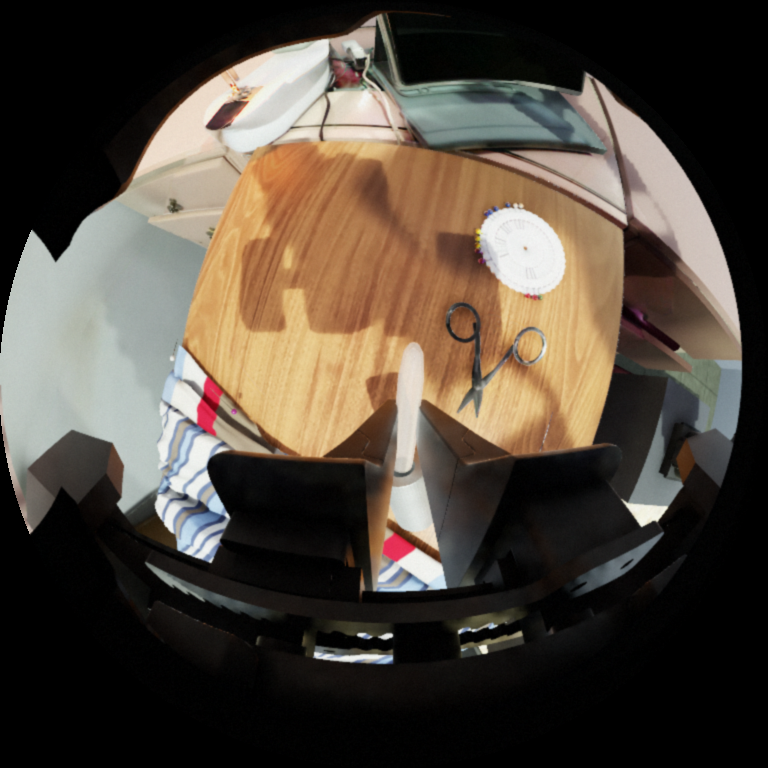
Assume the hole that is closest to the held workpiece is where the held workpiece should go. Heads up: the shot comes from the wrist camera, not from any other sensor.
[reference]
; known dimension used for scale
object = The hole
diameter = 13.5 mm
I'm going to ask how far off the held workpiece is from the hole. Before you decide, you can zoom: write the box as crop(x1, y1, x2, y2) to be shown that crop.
crop(360, 390, 460, 490)
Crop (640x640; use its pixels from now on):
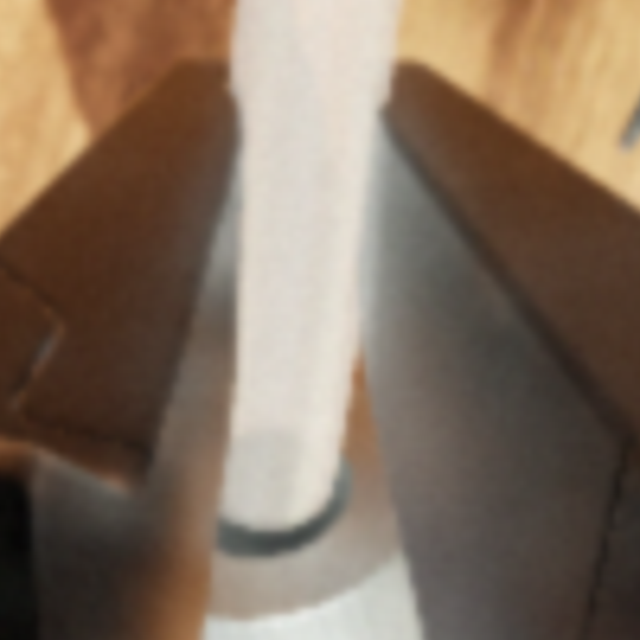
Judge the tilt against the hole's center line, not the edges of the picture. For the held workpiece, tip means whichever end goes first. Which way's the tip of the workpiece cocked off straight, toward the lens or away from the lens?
Away
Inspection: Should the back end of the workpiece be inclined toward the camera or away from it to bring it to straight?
The back end should be inclined 12° away from the camera.
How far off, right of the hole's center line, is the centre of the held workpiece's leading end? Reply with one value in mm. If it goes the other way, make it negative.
0
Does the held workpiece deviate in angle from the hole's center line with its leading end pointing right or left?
Left
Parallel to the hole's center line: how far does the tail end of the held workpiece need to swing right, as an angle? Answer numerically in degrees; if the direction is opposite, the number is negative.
-13
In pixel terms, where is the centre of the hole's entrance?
[267, 492]
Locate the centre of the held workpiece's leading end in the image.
[266, 473]
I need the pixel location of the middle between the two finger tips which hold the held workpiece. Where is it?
[281, 136]
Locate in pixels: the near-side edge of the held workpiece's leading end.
[280, 529]
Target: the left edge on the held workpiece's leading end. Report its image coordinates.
[200, 485]
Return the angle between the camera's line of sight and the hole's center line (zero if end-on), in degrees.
43°
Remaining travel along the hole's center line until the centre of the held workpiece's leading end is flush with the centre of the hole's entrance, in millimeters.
2 mm
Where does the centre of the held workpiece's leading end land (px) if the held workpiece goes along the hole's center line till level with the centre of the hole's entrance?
[271, 491]
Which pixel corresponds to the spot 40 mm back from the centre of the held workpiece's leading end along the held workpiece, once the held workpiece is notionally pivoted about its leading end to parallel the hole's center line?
[141, 55]
